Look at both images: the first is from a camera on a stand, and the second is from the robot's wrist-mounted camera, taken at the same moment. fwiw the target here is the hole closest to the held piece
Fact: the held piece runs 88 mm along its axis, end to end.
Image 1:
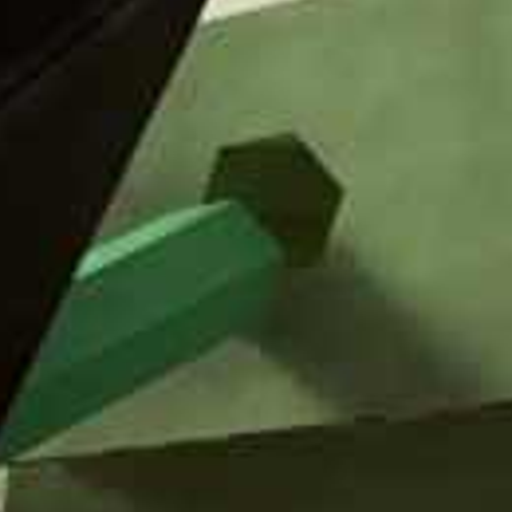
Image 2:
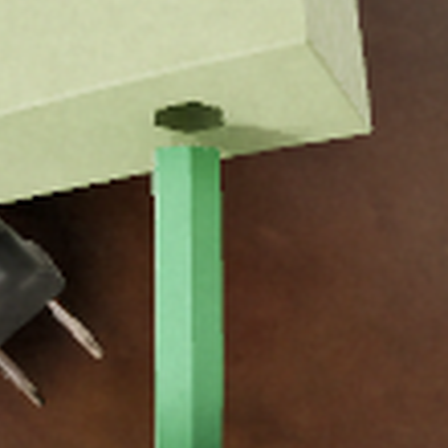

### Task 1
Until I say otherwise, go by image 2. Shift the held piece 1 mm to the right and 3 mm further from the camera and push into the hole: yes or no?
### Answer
No. That move goes the wrong way. Tilt the held piece's rear end 14 degrees nearer to the camera, pivoting on its leading end. Shift the held piece 1 mm to the right and 3 mm nearer to the camera. Then guide it straight in.
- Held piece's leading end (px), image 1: (224,262)
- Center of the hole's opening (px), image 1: (268,205)
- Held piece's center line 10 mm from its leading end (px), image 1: (122,315)
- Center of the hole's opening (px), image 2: (190,117)
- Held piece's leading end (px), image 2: (186,149)
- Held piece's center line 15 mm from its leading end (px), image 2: (188,286)
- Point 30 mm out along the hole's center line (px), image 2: (201,397)
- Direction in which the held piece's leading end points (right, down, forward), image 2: [-0.01, -0.99, -0.12]
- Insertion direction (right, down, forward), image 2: [-0.01, -0.99, 0.12]
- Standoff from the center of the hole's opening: 2 mm
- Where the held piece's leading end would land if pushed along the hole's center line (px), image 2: (185,130)
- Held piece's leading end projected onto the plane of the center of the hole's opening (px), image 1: (244,259)
